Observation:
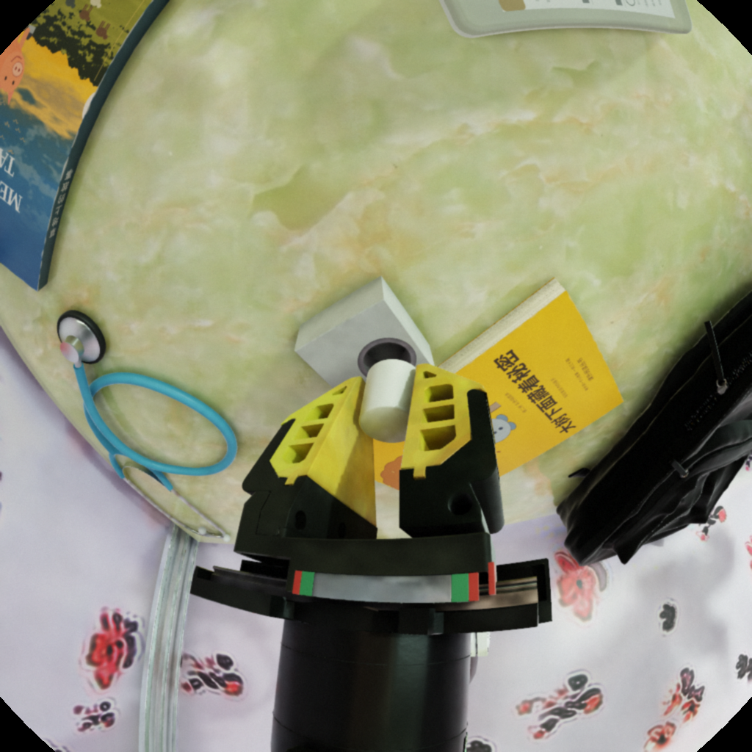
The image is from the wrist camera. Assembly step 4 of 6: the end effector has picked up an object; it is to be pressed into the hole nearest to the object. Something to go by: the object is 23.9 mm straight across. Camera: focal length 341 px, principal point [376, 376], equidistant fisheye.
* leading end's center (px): [394, 379]
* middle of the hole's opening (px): [387, 361]
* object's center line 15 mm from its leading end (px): [391, 405]
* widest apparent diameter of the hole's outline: 48 px
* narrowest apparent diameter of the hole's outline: 36 px
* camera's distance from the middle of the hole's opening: 18.2 cm
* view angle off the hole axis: 41°
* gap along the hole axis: 3.0 cm
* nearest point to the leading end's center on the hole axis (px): [391, 402]
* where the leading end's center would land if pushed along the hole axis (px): [389, 339]
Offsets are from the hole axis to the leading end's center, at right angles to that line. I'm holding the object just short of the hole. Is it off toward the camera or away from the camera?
It's off toward the camera.
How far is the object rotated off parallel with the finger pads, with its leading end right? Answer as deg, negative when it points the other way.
0
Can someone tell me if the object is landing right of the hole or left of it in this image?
It's landing right of it.
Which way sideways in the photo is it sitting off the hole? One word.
right
